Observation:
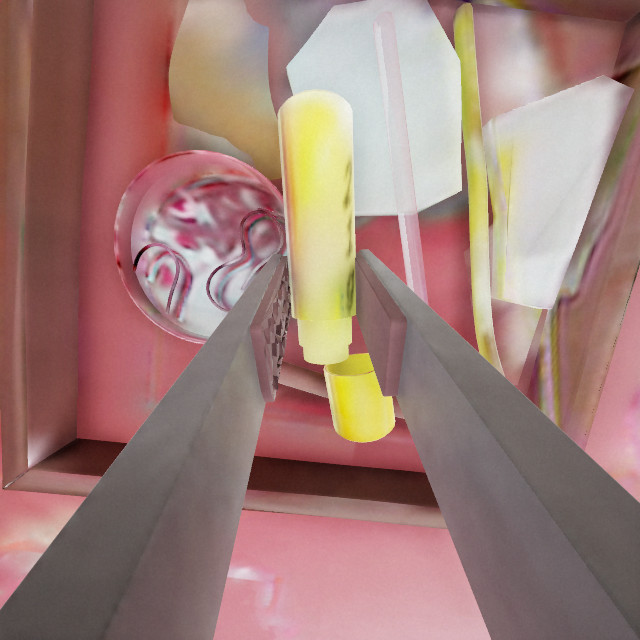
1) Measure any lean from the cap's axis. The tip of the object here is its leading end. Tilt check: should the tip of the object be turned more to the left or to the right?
right
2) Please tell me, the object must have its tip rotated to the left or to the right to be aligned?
To the right.
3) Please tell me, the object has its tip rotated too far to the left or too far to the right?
Too far to the left.
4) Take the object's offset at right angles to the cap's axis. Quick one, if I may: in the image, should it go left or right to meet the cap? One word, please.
right
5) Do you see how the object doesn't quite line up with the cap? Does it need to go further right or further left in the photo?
It needs to go further right.
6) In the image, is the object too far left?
Yes
